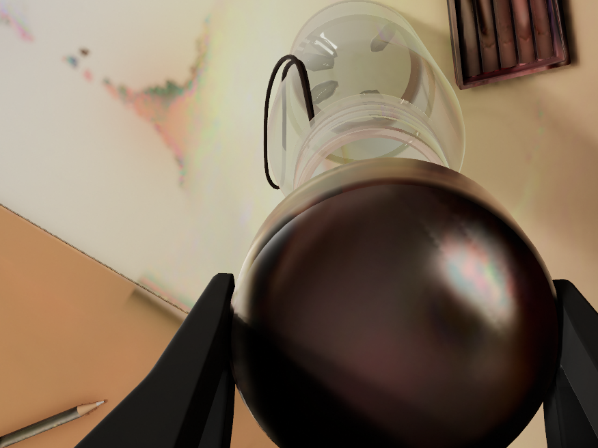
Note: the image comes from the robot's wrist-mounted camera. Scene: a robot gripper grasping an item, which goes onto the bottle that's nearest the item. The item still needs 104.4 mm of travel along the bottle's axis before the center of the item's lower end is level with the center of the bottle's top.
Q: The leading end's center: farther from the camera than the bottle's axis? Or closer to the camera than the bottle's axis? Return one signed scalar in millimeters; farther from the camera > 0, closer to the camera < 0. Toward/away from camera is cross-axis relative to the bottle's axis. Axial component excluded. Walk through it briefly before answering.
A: Leading end at [388, 304], bottle at [375, 207]
Gap along the axis ≈ 104.4 mm
Pushed straight on, it lands at [368, 160]
Its miss has a component of 47.7 px closer to the camera
Scale that way ≈ 3.37 px/mm
Offset = 47.7 / 3.37 = 14.2 mm
Final answer: -14.2
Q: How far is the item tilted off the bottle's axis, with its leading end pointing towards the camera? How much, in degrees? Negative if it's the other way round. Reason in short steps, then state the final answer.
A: If it were straight, the item would be seen about 23° from end-on
It's seen about 19° from end-on
Its tail end leans 23 - 19 = 4° closer to the camera, so its leading end points farther from the camera
Final answer: -4
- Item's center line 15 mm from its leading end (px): [392, 333]
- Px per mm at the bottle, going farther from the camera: 3.3
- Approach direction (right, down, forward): [0.01, -0.35, 0.94]
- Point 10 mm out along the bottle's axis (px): [376, 218]
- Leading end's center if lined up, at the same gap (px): [397, 374]
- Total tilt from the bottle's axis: 4°
